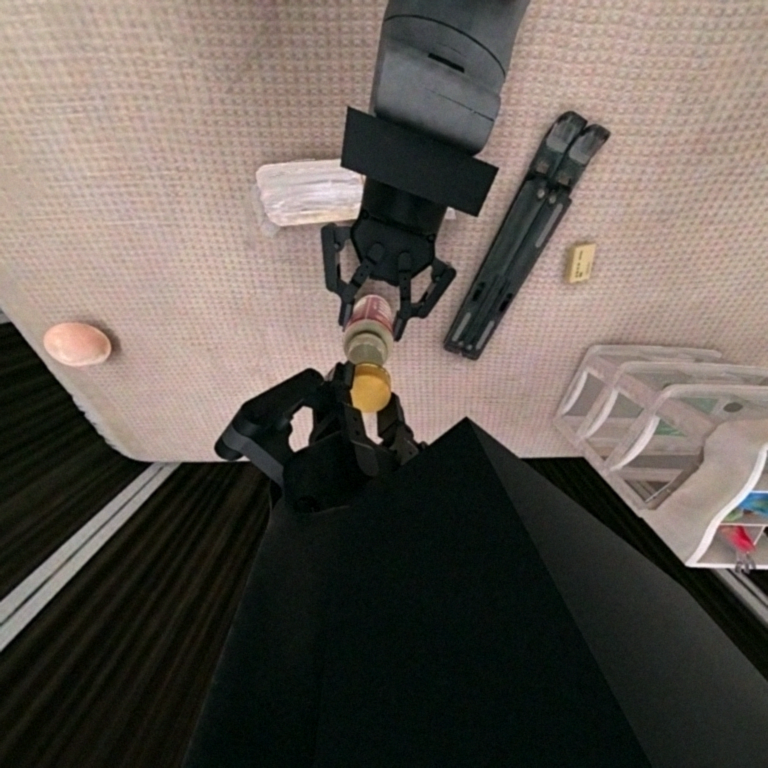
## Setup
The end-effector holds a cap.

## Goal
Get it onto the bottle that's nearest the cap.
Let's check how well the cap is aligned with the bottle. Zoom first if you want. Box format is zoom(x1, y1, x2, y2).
zoom(310, 310, 420, 420)
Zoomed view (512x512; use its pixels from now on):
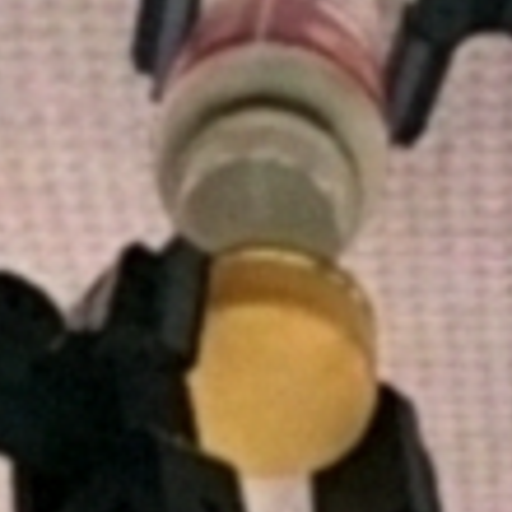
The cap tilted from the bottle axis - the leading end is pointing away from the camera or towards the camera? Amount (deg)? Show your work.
If it were straight, the cap would be seen about 31° from end-on
It's seen about 36° from end-on
Its back end leans 36 - 31 = 5° away from the camera, so its leading end points towards the camera
=> Towards, 5 deg
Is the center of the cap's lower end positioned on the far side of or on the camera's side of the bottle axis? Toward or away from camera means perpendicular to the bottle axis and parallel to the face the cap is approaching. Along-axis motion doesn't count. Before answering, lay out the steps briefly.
Leading end at [269, 335], bottle at [258, 234]
Gap along the axis ≈ 19.6 mm
Pushed straight on, it lands at [275, 285]
Its miss has a component of 47.8 px away from the camera
Scale that way ≈ 4.61 px/mm
Offset = 47.8 / 4.61 = 10.4 mm
=> Far side
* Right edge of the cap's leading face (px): [377, 351]
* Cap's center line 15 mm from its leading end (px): [262, 387]
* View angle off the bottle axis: 26 deg
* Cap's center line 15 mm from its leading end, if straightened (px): [263, 380]
